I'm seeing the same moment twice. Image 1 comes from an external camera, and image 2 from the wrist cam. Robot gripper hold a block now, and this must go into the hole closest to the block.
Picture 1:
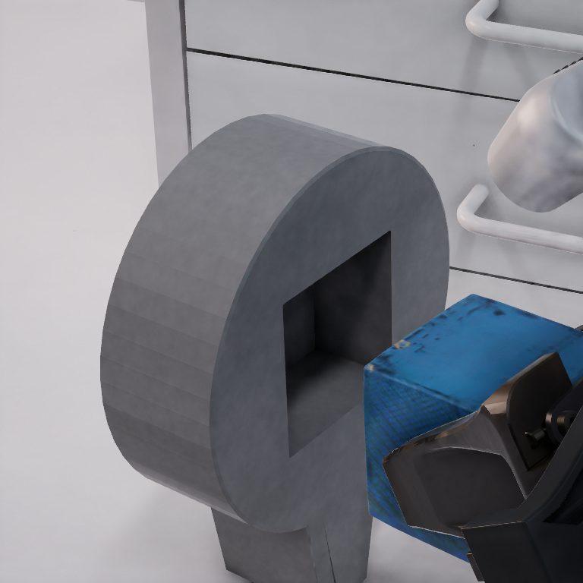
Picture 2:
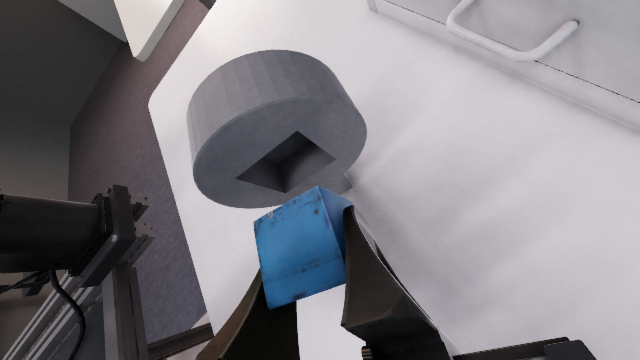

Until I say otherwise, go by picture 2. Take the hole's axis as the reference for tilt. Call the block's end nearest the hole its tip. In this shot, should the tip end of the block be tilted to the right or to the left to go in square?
It should be tilted to the left.
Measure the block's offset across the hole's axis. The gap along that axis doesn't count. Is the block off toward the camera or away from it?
away
